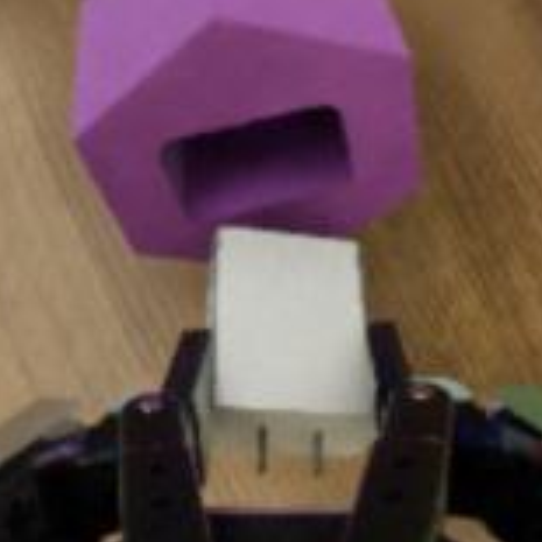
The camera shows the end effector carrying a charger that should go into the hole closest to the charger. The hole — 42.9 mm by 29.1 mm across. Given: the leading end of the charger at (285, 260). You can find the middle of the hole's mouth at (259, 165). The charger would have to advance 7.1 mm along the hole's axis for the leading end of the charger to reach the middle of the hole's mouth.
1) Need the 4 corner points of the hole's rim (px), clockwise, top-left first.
(152, 145), (340, 98), (356, 184), (188, 224)
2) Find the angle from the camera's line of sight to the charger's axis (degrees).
52.7
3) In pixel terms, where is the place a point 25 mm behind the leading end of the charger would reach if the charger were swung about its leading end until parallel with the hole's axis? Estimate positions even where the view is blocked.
(301, 343)
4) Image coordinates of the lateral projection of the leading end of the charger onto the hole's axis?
(263, 187)
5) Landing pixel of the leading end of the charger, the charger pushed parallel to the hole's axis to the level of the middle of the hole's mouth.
(281, 239)
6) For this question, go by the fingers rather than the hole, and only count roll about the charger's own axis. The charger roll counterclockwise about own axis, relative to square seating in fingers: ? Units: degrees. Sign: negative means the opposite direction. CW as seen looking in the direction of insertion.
-11.1
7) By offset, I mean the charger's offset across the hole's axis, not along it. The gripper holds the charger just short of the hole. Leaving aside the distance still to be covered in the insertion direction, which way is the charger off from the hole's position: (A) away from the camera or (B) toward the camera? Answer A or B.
A
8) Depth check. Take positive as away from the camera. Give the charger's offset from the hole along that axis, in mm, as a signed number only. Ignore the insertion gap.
+29
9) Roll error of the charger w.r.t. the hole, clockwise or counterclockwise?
Clockwise
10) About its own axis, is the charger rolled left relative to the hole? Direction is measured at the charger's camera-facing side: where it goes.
No
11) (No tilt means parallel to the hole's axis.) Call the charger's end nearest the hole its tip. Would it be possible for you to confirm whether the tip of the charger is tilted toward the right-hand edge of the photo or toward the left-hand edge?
It is tilted toward the right-hand edge.
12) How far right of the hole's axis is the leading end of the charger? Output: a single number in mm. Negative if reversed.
2
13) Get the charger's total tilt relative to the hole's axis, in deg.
7.8
